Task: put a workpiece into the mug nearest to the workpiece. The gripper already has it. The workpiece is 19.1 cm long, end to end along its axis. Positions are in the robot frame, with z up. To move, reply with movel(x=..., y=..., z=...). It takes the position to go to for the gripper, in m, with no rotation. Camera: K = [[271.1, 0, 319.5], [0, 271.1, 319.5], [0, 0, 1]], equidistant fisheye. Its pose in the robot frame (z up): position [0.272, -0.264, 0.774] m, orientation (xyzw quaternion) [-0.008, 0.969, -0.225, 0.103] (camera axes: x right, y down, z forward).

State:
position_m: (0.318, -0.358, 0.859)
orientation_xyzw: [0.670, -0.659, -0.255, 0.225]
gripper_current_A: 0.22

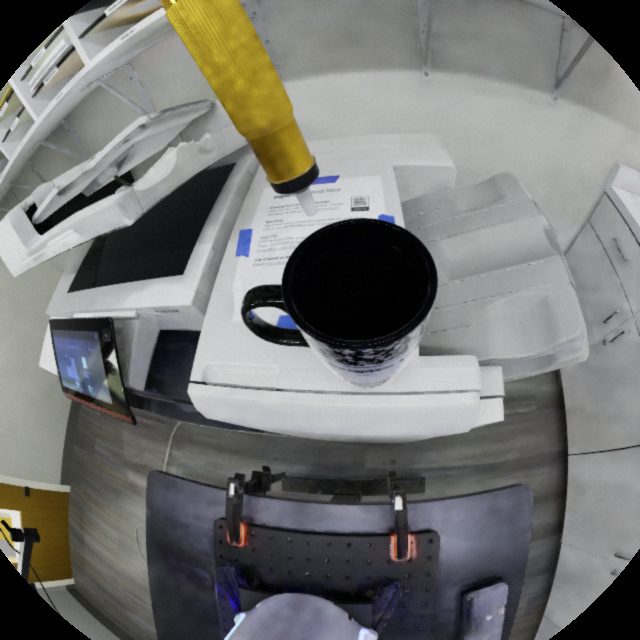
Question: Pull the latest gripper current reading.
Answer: 0.22 A
